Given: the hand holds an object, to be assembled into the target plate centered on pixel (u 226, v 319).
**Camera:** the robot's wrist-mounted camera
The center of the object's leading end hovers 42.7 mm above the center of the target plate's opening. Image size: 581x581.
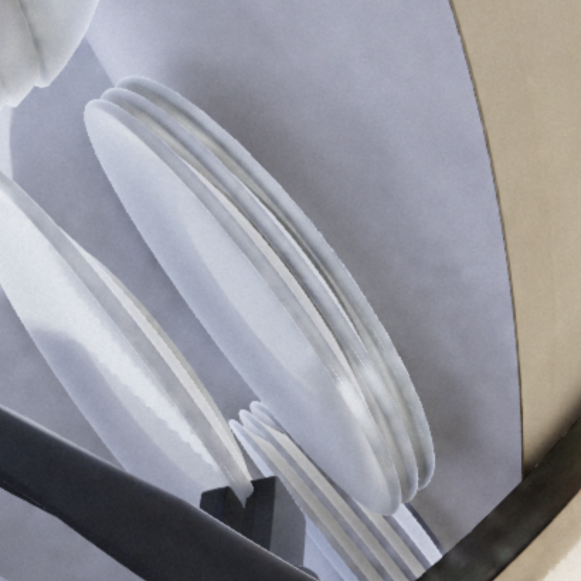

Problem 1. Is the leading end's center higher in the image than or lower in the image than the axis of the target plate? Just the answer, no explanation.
higher
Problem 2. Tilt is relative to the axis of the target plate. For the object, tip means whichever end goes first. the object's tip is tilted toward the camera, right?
no
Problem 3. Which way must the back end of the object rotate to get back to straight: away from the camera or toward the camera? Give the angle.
Away from the camera, 14°
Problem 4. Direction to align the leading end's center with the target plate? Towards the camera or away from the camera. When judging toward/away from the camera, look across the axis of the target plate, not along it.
away
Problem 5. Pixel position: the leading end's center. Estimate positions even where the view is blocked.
(145,375)
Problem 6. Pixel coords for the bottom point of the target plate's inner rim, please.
(360,501)
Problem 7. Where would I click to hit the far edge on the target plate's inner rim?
(208,332)
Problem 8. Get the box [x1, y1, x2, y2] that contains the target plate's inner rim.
[89, 114, 384, 508]
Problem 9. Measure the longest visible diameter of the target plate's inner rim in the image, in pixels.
483 px
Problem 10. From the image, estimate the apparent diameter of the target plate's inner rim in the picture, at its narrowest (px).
73 px
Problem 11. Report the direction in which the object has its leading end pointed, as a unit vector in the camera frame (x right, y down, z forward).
[0.78, -0.52, 0.34]
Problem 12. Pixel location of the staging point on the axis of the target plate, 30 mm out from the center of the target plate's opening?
(171,359)
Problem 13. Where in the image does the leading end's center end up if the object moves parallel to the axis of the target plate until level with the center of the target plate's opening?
(228,314)
